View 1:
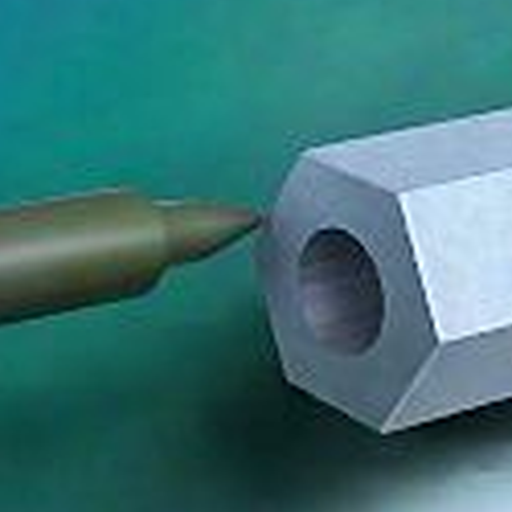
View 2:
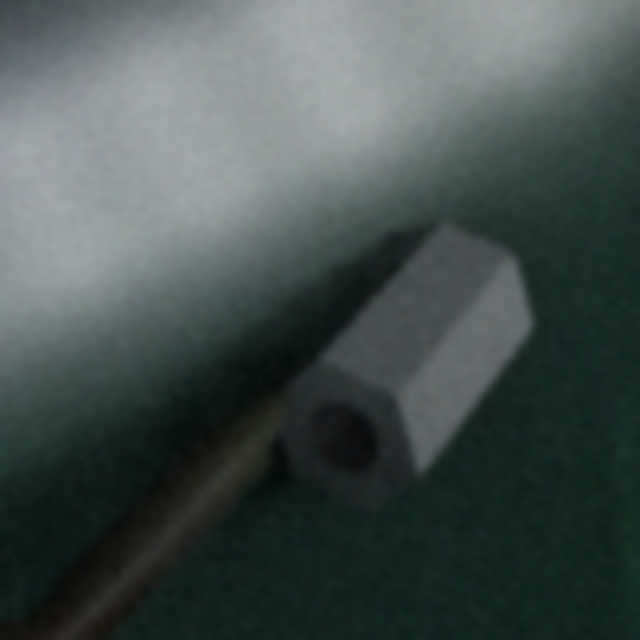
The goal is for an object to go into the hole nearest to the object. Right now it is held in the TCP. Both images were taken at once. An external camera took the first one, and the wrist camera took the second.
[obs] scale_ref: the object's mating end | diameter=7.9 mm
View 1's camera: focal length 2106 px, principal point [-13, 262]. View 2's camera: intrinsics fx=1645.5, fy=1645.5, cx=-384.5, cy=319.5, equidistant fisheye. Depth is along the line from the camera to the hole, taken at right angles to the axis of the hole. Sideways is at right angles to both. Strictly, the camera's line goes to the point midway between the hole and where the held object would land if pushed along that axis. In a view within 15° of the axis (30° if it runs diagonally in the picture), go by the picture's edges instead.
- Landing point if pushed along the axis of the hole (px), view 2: [292, 387]
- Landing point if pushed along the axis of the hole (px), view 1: [274, 215]
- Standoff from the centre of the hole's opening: 0.1 cm
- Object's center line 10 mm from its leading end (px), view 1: [151, 238]
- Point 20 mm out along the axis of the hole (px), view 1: [110, 348]
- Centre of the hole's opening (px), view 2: [343, 437]
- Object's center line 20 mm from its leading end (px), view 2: [207, 479]

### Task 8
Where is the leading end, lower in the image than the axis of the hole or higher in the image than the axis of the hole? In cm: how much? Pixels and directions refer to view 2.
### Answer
0.9 cm higher
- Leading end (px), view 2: [286, 393]
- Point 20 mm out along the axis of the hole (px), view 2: [261, 529]

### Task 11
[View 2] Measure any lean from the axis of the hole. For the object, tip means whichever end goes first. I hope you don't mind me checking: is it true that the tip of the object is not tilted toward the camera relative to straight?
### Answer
Yes

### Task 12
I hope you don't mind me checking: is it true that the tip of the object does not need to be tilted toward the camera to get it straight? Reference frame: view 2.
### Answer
No
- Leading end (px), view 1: [259, 218]
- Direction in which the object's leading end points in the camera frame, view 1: [0.83, -0.15, 0.53]
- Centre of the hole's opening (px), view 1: [339, 292]
